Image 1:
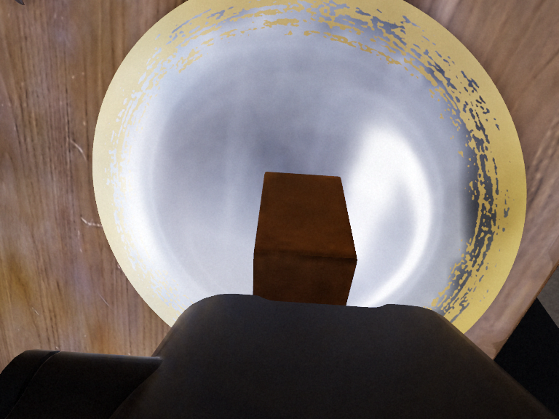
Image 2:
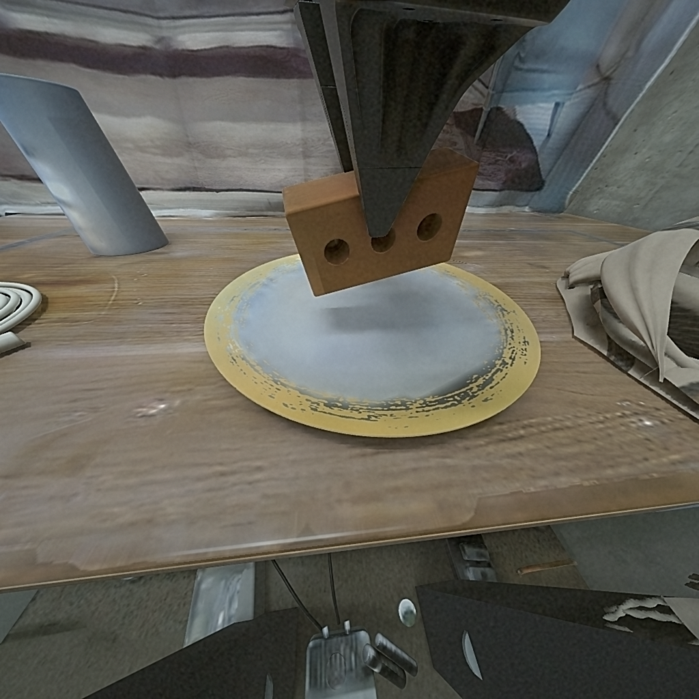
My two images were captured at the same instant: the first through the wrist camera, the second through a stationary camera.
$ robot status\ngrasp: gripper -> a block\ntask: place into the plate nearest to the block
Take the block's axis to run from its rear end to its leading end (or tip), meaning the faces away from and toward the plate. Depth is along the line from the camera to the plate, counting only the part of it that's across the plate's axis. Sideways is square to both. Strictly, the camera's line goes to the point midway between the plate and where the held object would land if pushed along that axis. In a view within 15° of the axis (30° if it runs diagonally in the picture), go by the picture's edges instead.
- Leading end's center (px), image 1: [293, 254]
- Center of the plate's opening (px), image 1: [281, 224]
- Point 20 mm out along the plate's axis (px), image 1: [273, 239]
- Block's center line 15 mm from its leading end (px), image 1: [293, 275]
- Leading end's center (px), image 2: [375, 265]
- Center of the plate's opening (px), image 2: [368, 294]
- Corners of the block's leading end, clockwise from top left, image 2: [308, 269], [428, 237], [450, 261], [314, 298]
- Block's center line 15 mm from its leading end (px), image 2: [375, 246]
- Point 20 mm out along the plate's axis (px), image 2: [370, 271]
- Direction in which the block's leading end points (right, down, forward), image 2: [0.13, 0.54, 0.83]
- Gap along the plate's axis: 30 mm
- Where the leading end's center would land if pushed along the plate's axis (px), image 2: [371, 301]
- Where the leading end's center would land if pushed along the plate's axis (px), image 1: [303, 229]
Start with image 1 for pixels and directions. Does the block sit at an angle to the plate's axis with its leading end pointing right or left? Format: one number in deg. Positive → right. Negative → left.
-15
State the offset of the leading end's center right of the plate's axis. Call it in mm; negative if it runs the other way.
13
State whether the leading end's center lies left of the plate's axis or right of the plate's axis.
Right
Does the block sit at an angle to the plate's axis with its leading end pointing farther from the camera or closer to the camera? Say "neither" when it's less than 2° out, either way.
Closer
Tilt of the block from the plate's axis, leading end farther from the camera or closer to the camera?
Closer
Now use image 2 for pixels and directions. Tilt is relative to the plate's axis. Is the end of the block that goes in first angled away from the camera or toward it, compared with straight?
away
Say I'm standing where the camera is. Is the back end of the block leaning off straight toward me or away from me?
Toward
